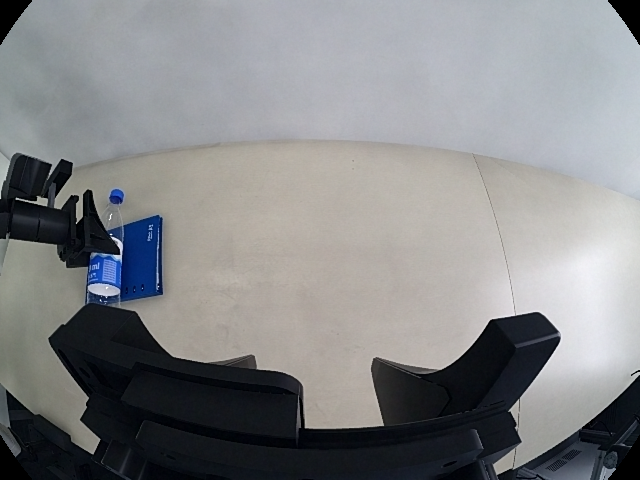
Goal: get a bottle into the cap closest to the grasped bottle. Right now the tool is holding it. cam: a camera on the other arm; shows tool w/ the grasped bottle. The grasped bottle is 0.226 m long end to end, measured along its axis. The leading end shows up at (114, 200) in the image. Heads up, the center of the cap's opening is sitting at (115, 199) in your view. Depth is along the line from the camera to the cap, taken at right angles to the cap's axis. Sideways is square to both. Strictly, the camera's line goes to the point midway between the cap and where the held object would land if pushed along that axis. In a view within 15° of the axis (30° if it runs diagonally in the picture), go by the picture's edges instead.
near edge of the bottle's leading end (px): (115, 196)
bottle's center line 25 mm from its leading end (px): (112, 210)
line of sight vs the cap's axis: 56°
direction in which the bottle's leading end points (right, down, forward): [-0.26, -0.87, 0.42]
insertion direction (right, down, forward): [-0.20, -0.88, 0.42]
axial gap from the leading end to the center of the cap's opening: 3.2 mm
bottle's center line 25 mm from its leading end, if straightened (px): (112, 210)
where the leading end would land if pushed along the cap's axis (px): (115, 199)

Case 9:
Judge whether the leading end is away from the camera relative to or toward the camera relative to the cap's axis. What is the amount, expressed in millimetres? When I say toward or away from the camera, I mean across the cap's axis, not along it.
Unclear from this view: probably between 12.0 mm toward and 4.0 mm away. A closer look or another angle would help.

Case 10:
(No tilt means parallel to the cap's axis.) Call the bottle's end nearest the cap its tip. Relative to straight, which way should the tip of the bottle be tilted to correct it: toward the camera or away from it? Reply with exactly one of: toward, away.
toward

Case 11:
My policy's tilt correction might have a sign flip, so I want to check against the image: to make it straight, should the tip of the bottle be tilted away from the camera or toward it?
The tip should be tilted toward the camera.

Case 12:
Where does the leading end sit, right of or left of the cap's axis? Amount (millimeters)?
Unclear from this view: somewhere between 5.0 mm left and 5.0 mm right. A closer look or another angle would help.

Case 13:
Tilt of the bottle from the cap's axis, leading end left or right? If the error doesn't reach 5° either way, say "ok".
ok

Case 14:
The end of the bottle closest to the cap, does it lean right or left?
It leans left.
